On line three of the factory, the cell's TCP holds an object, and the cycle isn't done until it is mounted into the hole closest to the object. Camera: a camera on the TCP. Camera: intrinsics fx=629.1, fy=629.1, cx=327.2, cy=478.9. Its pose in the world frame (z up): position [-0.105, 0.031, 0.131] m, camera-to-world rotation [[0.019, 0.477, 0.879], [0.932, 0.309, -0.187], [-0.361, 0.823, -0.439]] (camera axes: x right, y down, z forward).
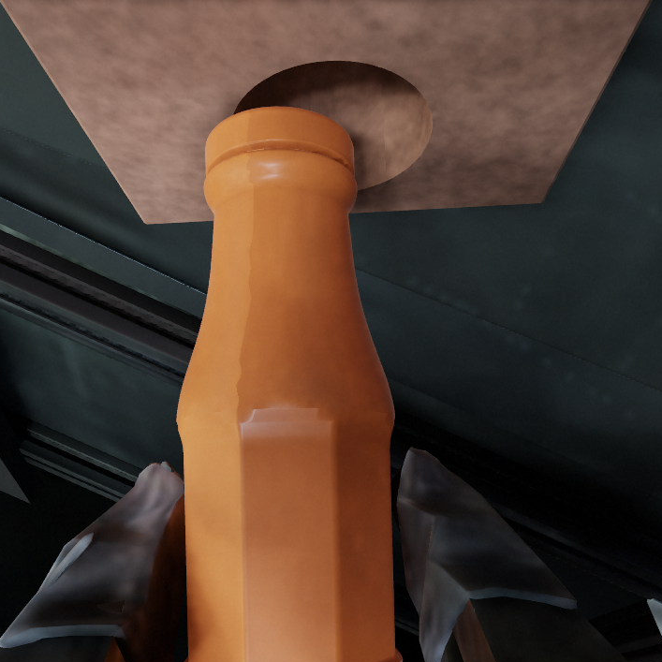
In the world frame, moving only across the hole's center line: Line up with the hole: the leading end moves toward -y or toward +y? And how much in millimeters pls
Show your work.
Move to the right ≈ 7.2 mm, along [0.02, 0.92, -0.39]
Move away from the viewer ≈ 3.0 mm, along [0.93, -0.17, -0.34]
y: 7.2 × 0.92 + 3.0 × -0.17 = 6.1 mm
Answer: 6.1 mm +y

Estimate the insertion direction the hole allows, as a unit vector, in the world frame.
[-0.38, -0.36, -0.85]

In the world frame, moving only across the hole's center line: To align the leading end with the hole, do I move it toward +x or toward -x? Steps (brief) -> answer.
Move to the right ≈ 7.2 mm, along [0.02, 0.92, -0.39]
Move away from the viewer ≈ 3.0 mm, along [0.93, -0.17, -0.34]
x: 7.2 × 0.02 + 3.0 × 0.93 = 2.9 mm
Answer: +x

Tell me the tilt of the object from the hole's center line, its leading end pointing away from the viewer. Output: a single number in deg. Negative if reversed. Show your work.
If it were straight, the object would be seen about 56° from end-on
It's seen about 61° from end-on
Its tail end leans 61 - 56 = 5° away from the viewer, so its leading end points toward the viewer
Answer: -5

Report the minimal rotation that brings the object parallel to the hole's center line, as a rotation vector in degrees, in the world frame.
[0, -5, 2]

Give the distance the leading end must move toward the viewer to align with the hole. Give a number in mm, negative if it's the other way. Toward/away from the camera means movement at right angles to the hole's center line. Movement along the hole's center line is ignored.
-3.0
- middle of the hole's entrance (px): [331, 137]
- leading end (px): [280, 147]
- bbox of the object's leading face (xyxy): [205, 102, 353, 182]
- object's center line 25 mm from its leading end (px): [284, 330]
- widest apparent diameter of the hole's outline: 202 px
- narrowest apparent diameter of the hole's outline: 132 px
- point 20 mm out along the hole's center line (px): [335, 272]
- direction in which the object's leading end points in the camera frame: [-0.03, -1.00, 0.01]
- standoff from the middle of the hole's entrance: 3.4 mm
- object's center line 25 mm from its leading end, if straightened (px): [284, 324]
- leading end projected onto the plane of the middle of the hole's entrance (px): [279, 124]
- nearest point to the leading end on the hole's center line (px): [331, 159]
